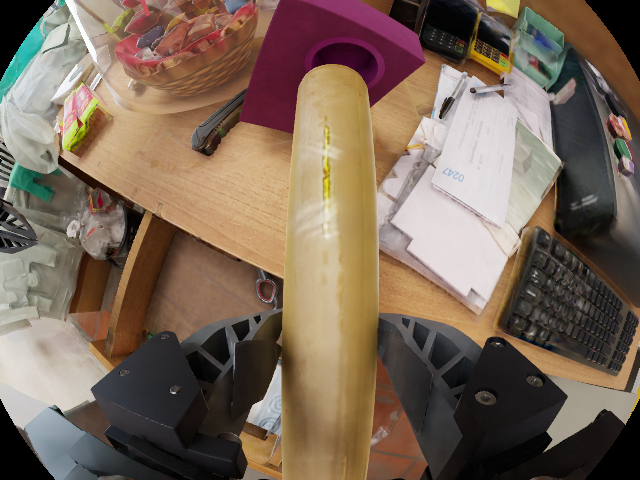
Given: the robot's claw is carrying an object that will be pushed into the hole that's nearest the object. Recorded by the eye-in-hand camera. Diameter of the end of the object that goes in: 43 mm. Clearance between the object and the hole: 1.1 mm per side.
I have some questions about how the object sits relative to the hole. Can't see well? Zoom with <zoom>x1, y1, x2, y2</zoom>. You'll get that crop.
<zoom>200, 0, 590, 390</zoom>
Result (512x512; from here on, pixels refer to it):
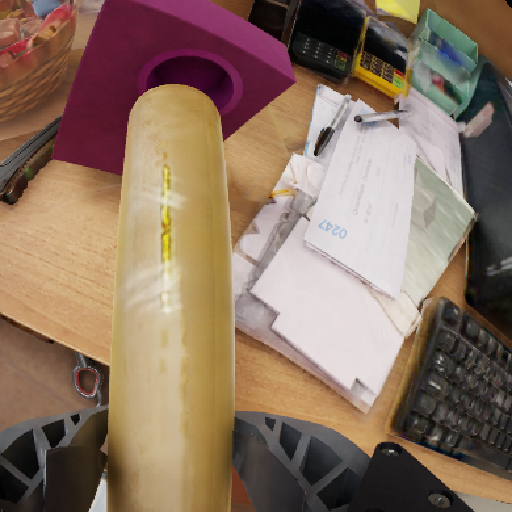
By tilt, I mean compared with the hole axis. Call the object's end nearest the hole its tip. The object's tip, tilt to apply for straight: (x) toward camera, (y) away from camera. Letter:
x
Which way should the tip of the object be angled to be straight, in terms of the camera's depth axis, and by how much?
Toward the camera, 3°
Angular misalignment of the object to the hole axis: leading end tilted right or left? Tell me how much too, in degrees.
3° left
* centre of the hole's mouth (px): (189, 89)
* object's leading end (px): (174, 115)
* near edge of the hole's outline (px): (192, 55)
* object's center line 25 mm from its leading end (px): (174, 153)
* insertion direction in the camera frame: [0.08, -0.99, 0.15]
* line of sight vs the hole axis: 41°
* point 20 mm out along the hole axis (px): (188, 114)
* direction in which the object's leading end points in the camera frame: [0.03, -0.98, 0.20]
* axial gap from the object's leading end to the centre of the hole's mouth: 22 mm
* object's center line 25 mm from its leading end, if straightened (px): (171, 154)
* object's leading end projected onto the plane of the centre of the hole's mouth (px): (176, 87)
